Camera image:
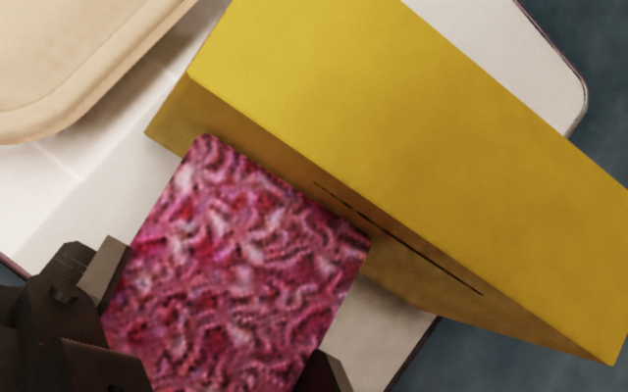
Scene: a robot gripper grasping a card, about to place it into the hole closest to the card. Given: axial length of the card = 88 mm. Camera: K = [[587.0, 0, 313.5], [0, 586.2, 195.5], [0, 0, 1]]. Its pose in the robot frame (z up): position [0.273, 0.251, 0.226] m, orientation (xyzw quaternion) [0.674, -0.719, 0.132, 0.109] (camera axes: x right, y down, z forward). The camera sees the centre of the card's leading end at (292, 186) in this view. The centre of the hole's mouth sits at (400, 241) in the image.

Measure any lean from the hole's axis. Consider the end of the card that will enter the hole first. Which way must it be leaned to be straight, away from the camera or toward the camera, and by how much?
Away from the camera, 3°

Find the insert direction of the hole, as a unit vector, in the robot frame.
[0.82, -0.58, 0.00]

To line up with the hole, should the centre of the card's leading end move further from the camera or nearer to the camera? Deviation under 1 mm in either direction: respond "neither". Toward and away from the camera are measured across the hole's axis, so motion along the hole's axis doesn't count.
Nearer

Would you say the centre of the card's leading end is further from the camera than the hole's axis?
Yes

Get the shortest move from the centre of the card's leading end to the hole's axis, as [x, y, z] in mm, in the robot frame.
[-16.9, -23.9, 13.3]

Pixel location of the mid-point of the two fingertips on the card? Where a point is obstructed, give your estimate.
(207, 335)

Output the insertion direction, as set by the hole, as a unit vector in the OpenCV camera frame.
[0.49, -0.85, 0.21]

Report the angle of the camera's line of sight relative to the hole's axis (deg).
78°

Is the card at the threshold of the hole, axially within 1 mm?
Yes

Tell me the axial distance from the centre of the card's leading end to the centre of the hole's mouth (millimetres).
0.6 mm

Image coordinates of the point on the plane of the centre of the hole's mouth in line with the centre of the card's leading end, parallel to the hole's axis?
(293, 184)
